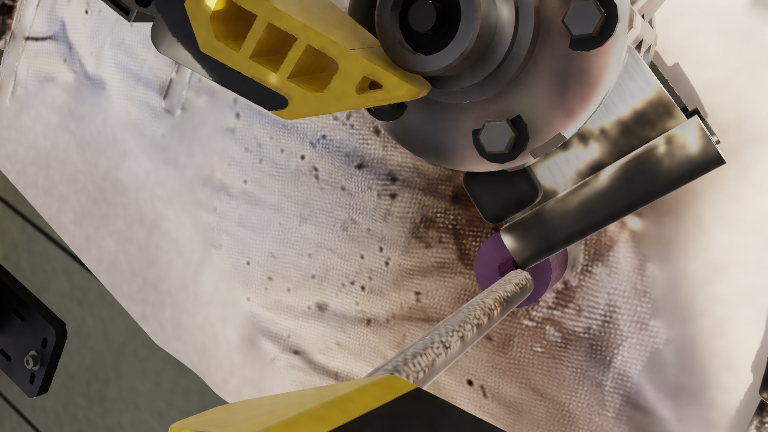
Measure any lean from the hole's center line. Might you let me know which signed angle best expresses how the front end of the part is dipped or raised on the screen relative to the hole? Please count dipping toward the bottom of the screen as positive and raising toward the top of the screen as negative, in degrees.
-3°
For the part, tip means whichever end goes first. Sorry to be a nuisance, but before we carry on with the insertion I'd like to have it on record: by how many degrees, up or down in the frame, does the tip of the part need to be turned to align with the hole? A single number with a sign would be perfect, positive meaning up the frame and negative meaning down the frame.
-3°
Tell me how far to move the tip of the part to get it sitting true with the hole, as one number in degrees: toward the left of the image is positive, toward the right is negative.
2°
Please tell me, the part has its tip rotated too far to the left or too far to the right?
Too far to the right.
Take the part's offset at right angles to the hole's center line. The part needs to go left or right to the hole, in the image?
Left
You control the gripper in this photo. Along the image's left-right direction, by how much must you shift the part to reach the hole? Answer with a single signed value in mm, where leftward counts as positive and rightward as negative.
+11 mm
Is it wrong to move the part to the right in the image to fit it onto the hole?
Yes
